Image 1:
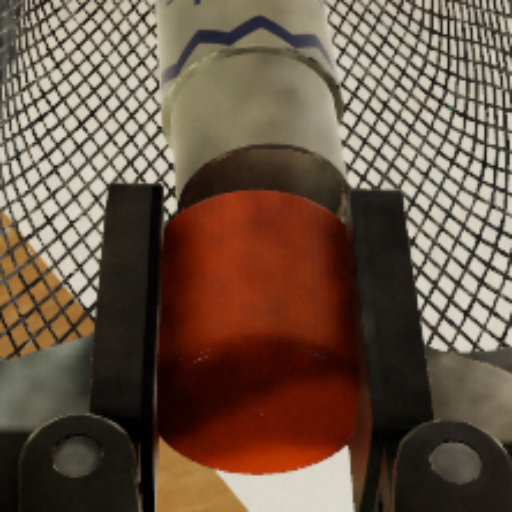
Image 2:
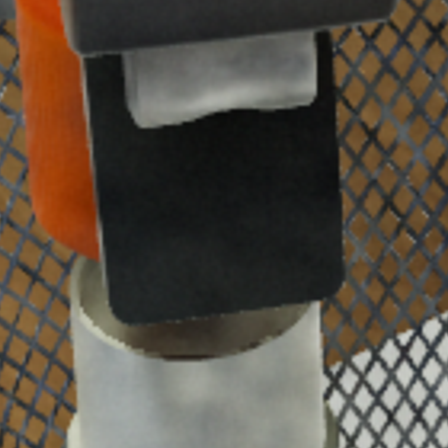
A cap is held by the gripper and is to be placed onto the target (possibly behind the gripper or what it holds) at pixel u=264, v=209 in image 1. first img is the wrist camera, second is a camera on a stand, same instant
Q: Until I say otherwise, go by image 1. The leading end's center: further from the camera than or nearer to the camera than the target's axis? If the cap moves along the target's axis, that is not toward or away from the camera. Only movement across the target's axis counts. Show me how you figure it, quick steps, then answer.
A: Image 1: leading end at (254,264), target at (264,209)
Image 2: leading end at (176,189), target at (193,281)
Let g be the gap along the axis, d the offset away from image 1's camera, and s the offset to the right in image 1
s ≈ -2.1 mm
In image 1 it looks 7.0 mm out along the axis: 0.69 g + 0.72 d + 0.01 s = 7.0
In image 2 it looks -1.1 mm across the axis (right is positive): -0.97 d + 0.23 s = -1.1
Solving: g = 9.5 mm, d = 0.6 mm
Answer: Further

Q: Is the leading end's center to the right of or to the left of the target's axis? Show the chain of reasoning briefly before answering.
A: Leading end at (254,264), target at (264,209)
Gap along the axis ≈ 9.4 mm
Pushed straight on, it lands at (249,214)
Its miss has a component of 15.8 px to the left
Scale that way ≈ 7.42 px/mm
Offset = 15.8 / 7.42 = 2.1 mm
Answer: Left

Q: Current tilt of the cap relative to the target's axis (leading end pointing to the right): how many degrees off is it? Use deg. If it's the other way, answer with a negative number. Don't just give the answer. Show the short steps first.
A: Leading end at (254,264)
20 mm back along its center line: (258,383)
If it were straight, that would be at (267,383)
The difference has a component of 9.3 px to the left
At about 8.35 px/mm, that's 9.3 / 8.35 = 1.1 mm
Its back end leans asin(1.1 / 20) = 3° that way, so its leading end points to the right
Answer: 3
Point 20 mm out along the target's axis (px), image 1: (277,319)
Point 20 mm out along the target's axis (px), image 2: (183,109)
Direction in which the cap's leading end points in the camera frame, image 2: [0.06, 0.80, 0.59]
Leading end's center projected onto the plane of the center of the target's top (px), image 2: (180,269)

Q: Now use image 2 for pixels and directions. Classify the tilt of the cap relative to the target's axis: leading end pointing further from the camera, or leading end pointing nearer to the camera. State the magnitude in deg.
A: Nearer, 3°

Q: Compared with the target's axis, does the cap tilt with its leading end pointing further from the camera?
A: No

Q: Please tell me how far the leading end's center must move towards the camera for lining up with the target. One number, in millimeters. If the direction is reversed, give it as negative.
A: 1.9

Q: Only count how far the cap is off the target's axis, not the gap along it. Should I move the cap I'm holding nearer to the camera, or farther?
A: I should move it nearer.
